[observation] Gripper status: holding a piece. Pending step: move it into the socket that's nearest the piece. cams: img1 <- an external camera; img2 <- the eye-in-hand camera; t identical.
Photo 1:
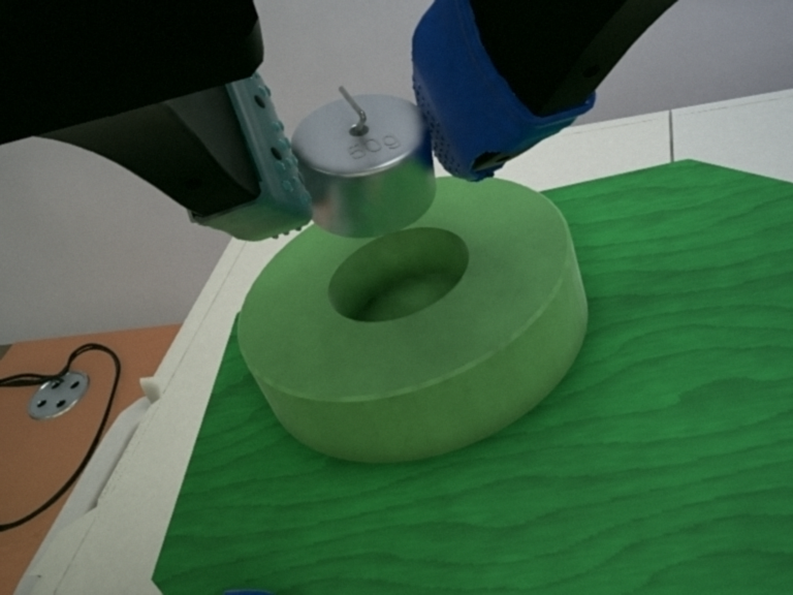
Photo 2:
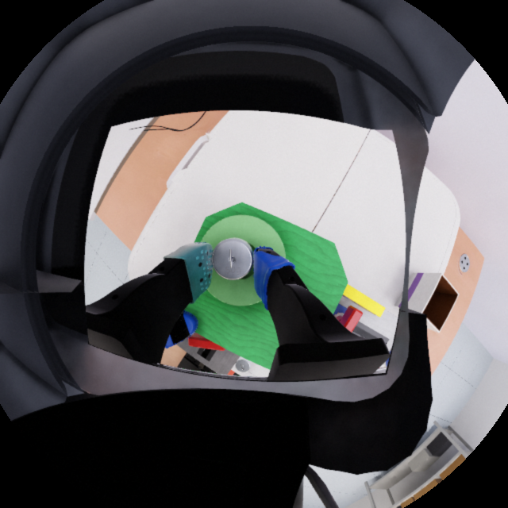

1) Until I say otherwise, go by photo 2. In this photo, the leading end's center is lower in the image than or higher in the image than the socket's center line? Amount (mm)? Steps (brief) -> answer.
Leading end at x=234, y=256, socket at x=239, y=259
Gap along the axis ≈ 16.9 mm
Pushed straight in, it lands at x=240, y=258
Its miss has a component of 1.9 px up in the image
Scale that way ≈ 1.37 px/mm
Offset = 1.9 / 1.37 = 1.4 mm
Final answer: Higher, 1.4 mm
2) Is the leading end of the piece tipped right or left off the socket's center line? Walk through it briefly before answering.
Leading end at x=234, y=256
20 mm back along its center line: x=230, y=261
If it were straight, that would be at x=226, y=254
The difference has a component of 4.4 px right
At about 1.74 px/mm, that's 4.4 / 1.74 = 2.5 mm
Its back end leans asin(2.5 / 20) = 7° that way, so its leading end points left
Final answer: Left
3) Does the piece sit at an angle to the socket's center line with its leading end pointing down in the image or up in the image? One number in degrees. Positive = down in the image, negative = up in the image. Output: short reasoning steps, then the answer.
Leading end at x=234, y=256
20 mm back along its center line: x=230, y=261
If it were straight, that would be at x=226, y=254
The difference has a component of 6.5 px down in the image
At about 1.81 px/mm, that's 6.5 / 1.81 = 3.6 mm
Its back end leans asin(3.6 / 20) = 10° that way, so its leading end points up in the image
Final answer: -10
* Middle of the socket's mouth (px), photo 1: x=397, y=272
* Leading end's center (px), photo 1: x=371, y=196
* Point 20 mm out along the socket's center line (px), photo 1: x=363, y=187
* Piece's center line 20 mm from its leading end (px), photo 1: x=354, y=104
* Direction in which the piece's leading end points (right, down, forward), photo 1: [0.12, 0.70, 0.70]
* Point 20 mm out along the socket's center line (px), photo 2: x=232, y=258
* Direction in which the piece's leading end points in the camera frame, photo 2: [0.01, -0.11, 0.99]
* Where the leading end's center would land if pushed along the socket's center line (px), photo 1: x=398, y=266
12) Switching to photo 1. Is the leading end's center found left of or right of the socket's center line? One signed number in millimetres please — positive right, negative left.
0.6
